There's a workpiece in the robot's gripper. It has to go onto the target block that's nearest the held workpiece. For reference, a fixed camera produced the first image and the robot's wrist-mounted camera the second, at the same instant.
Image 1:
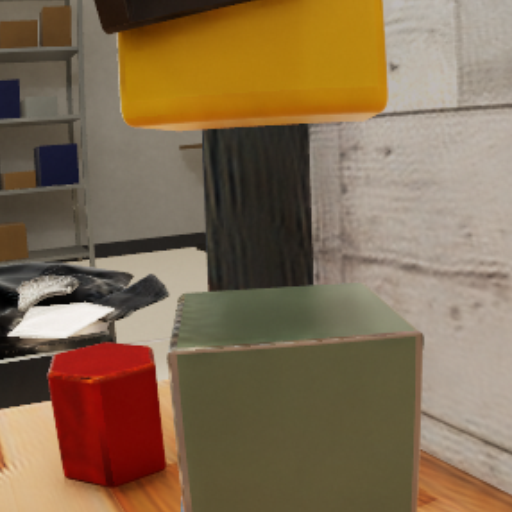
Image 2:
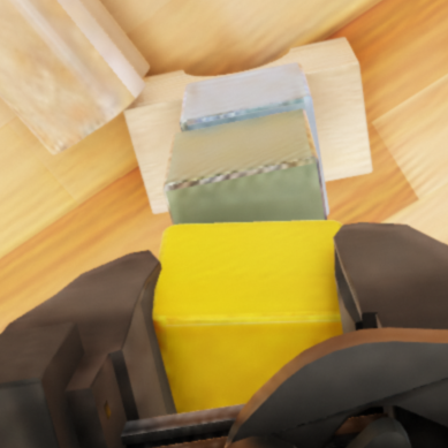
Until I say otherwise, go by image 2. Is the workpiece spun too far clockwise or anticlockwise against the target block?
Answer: clockwise

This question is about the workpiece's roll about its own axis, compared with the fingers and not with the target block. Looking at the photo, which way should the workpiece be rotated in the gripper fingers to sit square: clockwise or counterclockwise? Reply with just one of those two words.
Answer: counterclockwise

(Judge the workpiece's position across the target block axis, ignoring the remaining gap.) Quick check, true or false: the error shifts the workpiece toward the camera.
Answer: True

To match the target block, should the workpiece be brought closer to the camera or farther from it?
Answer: Farther

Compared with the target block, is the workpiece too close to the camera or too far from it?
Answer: Too close
